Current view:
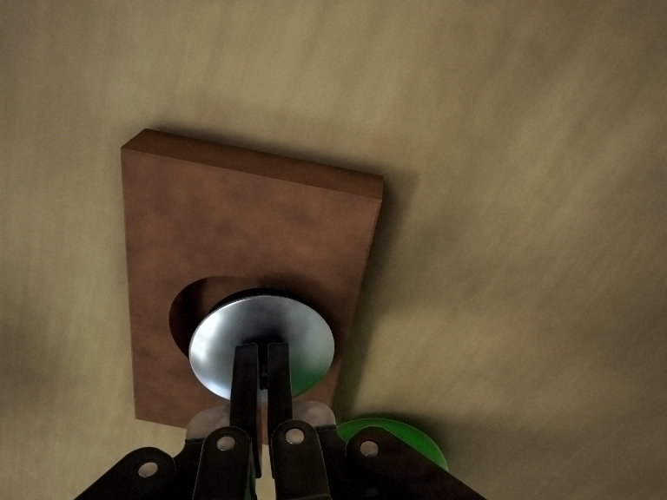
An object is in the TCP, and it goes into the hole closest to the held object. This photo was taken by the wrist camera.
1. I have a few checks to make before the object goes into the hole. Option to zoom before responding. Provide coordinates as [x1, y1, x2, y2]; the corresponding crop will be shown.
[80, 100, 450, 470]
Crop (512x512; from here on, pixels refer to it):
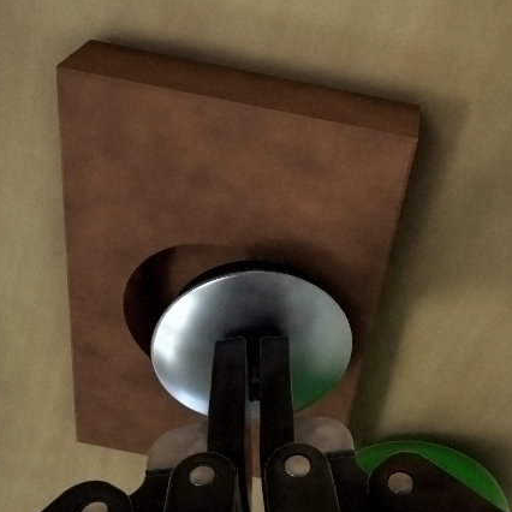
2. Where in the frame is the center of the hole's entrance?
(216, 322)
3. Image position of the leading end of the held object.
(253, 330)
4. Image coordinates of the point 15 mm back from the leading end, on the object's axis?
(253, 370)
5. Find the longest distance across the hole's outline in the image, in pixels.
192
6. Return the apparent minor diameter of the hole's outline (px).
141
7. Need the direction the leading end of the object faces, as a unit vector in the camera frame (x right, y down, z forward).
[-0.13, -0.52, 0.84]
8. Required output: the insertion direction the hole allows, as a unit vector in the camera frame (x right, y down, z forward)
[0.10, -0.52, 0.85]
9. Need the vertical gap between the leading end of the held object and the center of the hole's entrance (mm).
5.4
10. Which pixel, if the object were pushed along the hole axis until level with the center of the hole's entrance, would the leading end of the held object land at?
(257, 316)
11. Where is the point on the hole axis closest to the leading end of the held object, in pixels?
(211, 335)
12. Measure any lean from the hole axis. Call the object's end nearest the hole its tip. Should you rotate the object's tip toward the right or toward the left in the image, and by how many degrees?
Toward the right, 12.6°
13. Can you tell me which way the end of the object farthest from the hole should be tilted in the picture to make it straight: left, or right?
Left
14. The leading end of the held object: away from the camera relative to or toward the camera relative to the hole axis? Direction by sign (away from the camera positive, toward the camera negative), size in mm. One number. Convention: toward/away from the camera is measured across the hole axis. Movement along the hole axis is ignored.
-6.6
